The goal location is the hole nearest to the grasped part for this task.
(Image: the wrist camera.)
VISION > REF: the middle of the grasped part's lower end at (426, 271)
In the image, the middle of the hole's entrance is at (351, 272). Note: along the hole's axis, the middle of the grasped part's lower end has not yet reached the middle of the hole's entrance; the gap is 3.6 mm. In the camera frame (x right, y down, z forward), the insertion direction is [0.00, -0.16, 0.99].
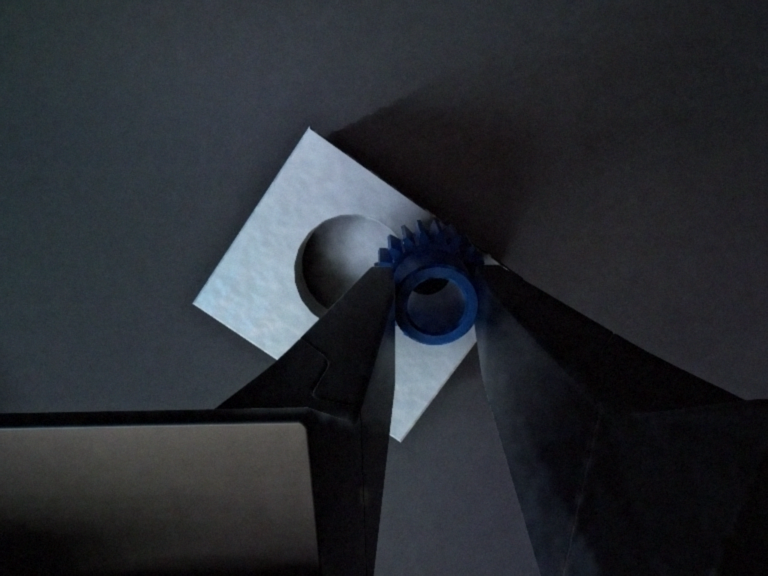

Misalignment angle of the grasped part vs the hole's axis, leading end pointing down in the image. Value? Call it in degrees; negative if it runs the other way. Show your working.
Leading end at (426, 271)
20 mm back along its center line: (435, 306)
If it were straight, that would be at (434, 286)
The difference has a component of 19.5 px down in the image
At about 5.55 px/mm, that's 19.5 / 5.55 = 3.5 mm
Its back end leans asin(3.5 / 20) = 10° that way, so its leading end points up in the image
=> -10
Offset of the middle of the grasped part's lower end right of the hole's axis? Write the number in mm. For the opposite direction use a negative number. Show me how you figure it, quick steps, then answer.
Leading end at (426, 271), hole at (351, 272)
Gap along the axis ≈ 3.6 mm
Pushed straight in, it lands at (425, 269)
Its miss has a component of 74.0 px right
Scale that way ≈ 4.64 px/mm
Offset = 74.0 / 4.64 = 15.9 mm
=> 15.9
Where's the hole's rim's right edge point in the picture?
(409, 272)
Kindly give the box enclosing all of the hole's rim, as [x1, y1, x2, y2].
[294, 214, 409, 328]
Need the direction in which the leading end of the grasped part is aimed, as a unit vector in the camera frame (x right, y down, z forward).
[-0.01, -0.33, 0.94]
